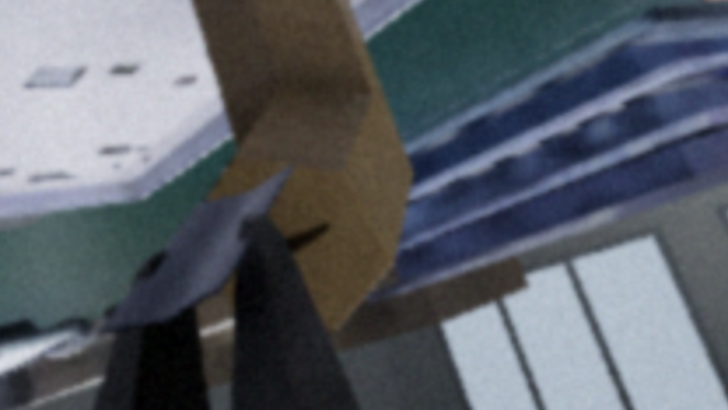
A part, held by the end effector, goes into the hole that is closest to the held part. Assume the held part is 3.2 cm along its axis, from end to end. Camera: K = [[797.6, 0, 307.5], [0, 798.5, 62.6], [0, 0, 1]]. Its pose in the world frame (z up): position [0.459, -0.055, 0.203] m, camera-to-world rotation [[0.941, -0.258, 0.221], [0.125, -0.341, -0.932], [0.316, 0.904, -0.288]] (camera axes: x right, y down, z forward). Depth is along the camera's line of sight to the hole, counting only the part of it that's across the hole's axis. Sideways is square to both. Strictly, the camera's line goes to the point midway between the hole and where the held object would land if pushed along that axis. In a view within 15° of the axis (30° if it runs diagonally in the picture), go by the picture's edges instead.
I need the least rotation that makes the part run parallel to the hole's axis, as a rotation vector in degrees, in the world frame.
[5, 1, 4]
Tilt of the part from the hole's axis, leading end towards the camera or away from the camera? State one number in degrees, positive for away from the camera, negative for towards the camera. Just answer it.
5.9
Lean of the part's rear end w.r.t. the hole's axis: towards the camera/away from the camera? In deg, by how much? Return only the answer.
5.9° towards
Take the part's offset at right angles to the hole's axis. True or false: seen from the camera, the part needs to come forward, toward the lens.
False
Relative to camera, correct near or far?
Far
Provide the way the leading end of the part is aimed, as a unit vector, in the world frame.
[0.46, -0.77, -0.44]
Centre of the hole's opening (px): [285, 247]
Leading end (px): [247, 189]
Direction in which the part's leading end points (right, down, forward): [0.20, -0.26, 0.95]
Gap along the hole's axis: 8.6 mm
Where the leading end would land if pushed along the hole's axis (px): [264, 160]
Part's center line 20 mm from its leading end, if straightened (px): [195, 275]
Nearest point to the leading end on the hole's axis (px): [270, 280]
